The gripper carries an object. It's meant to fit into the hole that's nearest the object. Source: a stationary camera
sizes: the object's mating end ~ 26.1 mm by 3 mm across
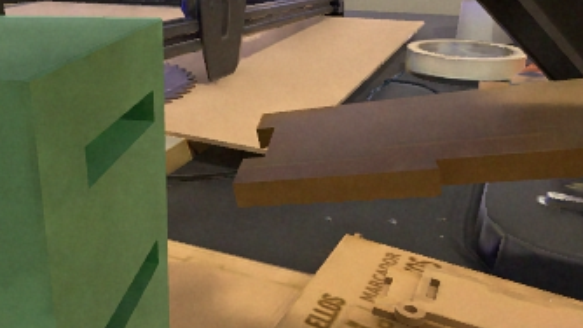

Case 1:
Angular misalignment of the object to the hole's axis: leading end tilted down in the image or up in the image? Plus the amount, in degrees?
Down, 10°
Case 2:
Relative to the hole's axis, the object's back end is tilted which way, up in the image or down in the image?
Up
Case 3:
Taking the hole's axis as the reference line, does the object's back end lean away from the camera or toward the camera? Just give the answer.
Toward
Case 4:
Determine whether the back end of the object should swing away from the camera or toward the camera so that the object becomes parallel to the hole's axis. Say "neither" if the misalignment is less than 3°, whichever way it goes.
Away
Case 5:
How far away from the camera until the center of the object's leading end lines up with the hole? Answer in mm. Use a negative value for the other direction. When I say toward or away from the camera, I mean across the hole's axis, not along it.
5.7
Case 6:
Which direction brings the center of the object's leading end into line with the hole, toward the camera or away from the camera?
Away
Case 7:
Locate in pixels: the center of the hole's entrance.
x=125, y=132
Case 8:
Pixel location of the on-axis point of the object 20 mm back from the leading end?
x=422, y=137
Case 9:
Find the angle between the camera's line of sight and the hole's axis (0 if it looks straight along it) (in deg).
70°
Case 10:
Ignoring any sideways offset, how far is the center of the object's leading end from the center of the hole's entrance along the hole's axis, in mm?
19.3 mm
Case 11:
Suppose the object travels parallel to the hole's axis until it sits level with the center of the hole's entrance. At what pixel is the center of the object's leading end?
x=110, y=142
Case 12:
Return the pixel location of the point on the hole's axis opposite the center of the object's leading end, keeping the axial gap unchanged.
x=257, y=141
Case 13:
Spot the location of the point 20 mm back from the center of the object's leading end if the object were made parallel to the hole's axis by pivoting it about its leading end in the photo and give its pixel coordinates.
x=420, y=166
